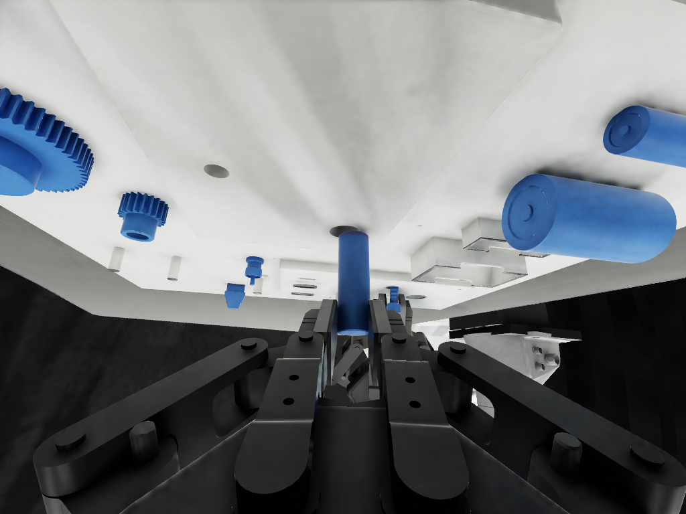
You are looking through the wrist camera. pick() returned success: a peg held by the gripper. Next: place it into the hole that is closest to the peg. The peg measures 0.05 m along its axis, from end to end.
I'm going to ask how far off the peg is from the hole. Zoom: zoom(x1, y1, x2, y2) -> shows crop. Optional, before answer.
zoom(280, 190, 420, 330)
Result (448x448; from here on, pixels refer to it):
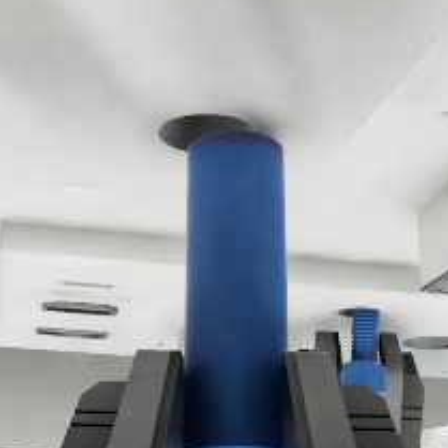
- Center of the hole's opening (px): [209, 135]
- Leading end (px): [235, 149]
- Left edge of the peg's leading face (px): [187, 149]
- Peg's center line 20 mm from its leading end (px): [235, 264]
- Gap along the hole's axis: 2.7 mm
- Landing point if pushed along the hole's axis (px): [236, 134]
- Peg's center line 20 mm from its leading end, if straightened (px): [232, 266]
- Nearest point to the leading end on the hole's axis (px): [208, 151]
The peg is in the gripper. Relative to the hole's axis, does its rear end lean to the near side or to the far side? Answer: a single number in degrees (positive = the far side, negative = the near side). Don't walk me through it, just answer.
-3
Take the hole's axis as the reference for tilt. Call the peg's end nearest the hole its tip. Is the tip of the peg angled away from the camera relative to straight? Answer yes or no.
yes
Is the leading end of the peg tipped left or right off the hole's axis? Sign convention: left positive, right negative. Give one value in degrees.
1
